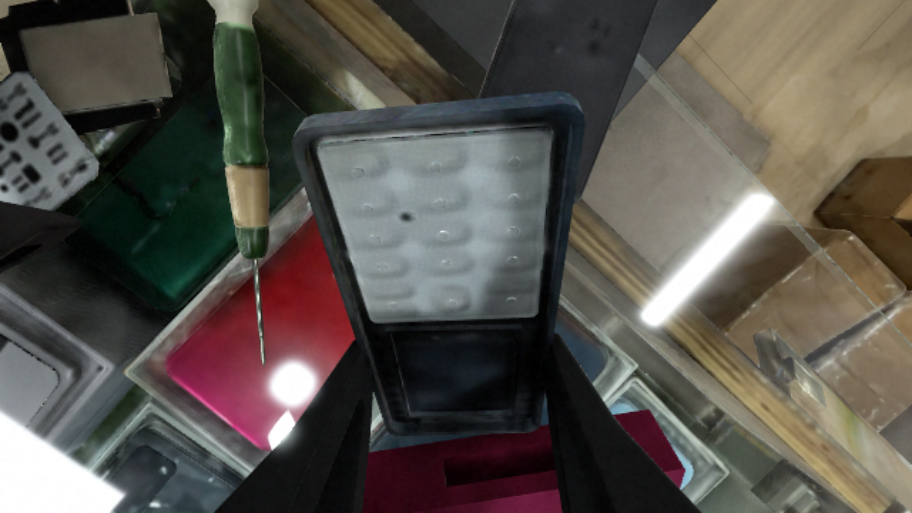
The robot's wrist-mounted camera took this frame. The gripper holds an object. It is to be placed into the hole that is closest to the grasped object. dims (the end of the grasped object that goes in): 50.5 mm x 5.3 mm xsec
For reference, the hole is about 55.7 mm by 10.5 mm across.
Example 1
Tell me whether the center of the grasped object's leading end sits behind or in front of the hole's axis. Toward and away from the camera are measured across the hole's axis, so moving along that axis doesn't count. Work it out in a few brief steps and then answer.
Leading end at (462, 427), hole at (525, 459)
Gap along the axis ≈ 10.7 mm
Pushed straight in, it lands at (465, 447)
Its miss has a component of 14.4 px away from the viewer
Scale that way ≈ 2.64 px/mm
Offset = 14.4 / 2.64 = 5.5 mm
Answer: Behind
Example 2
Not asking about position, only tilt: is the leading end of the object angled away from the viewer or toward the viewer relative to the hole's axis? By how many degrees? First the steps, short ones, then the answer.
If it were straight, the object would be seen about 37° from end-on
It's seen about 26° from end-on
Its tail end leans 37 - 26 = 11° toward the viewer, so its leading end points away from the viewer
Answer: Away, 11 degrees
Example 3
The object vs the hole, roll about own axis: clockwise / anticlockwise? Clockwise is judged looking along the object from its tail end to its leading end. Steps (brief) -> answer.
Across its leading end, its midline runs from (392, 429) to (534, 425)
Matched to the hole, that would run from (391, 438) to (532, 416)
So it's rolled about 8° clockwise
Answer: Clockwise
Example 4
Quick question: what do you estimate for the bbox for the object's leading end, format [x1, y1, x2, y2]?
[391, 418, 535, 436]
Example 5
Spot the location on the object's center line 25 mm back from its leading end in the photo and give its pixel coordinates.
(458, 388)
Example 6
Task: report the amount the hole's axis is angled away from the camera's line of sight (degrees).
33 degrees
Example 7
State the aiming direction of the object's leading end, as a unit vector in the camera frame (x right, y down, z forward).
[0.06, 0.73, 0.68]
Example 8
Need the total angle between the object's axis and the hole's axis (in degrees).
11 degrees
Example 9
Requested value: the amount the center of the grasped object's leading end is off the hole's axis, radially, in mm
21.2 mm
